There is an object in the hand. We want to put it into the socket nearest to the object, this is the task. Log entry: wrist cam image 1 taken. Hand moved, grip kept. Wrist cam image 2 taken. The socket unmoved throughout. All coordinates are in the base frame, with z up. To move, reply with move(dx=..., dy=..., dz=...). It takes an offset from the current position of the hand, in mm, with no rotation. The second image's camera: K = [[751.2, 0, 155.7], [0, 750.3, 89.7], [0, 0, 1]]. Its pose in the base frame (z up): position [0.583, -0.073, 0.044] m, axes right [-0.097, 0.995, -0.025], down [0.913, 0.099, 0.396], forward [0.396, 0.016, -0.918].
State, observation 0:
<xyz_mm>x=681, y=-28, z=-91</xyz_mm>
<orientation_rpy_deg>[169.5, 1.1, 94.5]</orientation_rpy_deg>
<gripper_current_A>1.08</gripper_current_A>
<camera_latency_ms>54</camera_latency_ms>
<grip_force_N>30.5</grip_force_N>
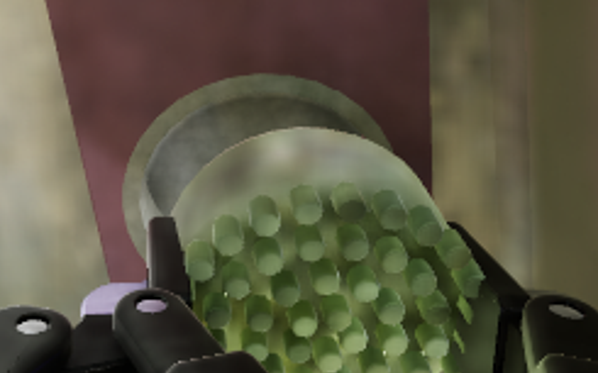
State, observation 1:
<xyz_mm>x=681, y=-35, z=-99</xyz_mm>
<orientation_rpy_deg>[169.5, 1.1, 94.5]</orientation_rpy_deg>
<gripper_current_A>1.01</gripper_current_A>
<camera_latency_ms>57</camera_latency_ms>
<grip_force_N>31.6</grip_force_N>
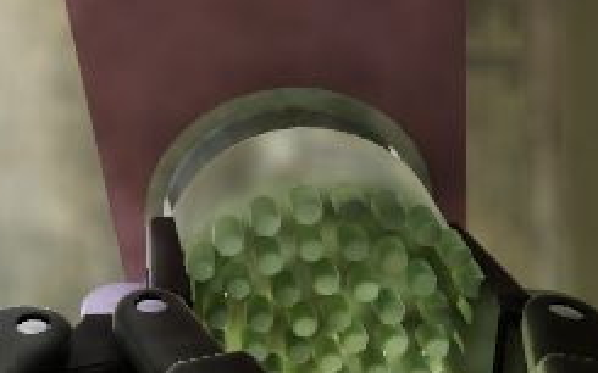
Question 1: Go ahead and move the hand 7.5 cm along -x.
move(dx=-75, dy=0, dz=0)

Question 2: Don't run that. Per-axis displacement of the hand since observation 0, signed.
x=0, y=-7, z=-8

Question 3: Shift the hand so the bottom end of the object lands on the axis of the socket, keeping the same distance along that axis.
move(dx=5, dy=1, dz=0)
